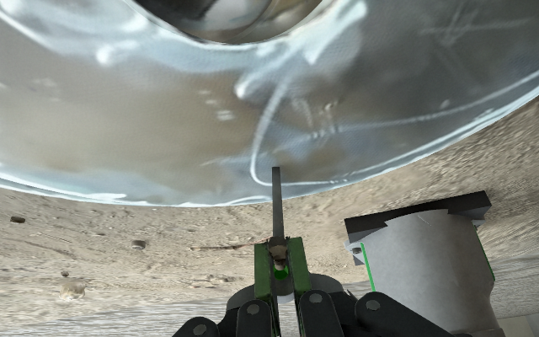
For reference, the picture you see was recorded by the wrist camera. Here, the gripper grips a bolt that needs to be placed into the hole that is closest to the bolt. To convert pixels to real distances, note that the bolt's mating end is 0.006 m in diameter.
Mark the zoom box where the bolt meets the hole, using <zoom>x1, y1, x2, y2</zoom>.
<zoom>220, 220, 320, 320</zoom>
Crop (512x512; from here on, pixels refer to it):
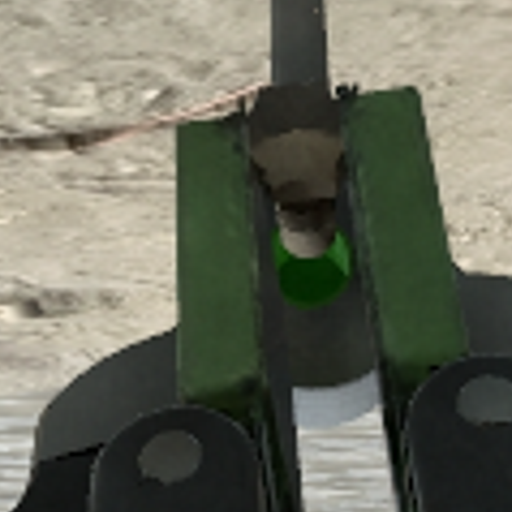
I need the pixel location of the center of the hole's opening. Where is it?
(308, 260)
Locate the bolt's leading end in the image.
(308, 232)
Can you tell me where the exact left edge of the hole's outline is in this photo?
(267, 261)
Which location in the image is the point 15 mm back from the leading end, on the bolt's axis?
(301, 174)
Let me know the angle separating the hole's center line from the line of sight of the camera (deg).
12
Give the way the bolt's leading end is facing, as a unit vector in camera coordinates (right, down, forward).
[0.07, 0.62, 0.78]
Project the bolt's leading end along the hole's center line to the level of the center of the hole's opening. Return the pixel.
(309, 238)
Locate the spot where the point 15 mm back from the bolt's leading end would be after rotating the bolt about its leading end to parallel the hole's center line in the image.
(306, 195)
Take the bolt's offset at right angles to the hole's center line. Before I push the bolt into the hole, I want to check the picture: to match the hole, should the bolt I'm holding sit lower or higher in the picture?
lower
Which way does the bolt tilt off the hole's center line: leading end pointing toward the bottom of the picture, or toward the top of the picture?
down
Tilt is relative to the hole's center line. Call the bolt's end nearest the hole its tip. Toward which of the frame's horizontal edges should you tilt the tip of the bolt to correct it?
Toward the top edge
